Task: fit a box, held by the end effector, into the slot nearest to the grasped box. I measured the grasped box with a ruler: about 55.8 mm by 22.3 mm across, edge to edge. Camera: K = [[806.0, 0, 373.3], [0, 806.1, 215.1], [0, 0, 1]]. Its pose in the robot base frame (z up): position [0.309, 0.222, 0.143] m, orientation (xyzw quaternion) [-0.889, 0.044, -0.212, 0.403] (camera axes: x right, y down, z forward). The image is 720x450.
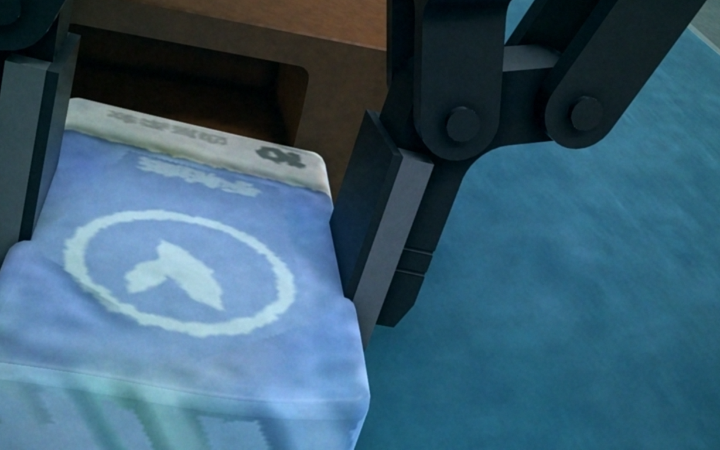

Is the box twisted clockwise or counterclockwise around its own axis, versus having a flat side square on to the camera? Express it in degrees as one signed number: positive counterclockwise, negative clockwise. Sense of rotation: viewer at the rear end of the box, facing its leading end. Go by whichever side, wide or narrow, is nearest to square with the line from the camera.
-8
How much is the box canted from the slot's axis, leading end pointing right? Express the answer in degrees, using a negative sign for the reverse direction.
6
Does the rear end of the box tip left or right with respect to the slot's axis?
left
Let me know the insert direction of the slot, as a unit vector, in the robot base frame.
[0.00, 1.00, 0.00]
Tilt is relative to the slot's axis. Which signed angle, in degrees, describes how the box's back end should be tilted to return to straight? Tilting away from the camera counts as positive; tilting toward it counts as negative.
+11°
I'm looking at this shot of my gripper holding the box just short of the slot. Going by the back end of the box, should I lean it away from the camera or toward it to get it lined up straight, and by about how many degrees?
Away from the camera, 11°
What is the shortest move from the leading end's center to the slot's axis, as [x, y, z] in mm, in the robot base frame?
[0.0, 0.0, 0.2]
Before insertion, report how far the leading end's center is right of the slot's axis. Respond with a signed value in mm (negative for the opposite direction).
0.0
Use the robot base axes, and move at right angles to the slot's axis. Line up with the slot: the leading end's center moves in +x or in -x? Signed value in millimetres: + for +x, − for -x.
0.0
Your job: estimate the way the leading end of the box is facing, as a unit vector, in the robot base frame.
[0.16, 0.98, -0.14]
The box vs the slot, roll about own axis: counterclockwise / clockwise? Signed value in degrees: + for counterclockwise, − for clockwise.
-1
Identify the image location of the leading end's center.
(194, 167)
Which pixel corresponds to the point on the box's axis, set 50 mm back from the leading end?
(180, 321)
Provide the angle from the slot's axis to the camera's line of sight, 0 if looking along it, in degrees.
34 degrees
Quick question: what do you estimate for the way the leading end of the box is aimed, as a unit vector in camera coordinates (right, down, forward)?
[-0.14, -0.54, 0.83]
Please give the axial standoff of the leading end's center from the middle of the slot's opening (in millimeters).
26.7 mm
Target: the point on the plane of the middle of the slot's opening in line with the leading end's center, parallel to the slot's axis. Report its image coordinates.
(183, 95)
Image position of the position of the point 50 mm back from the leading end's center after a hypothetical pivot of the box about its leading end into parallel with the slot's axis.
(222, 357)
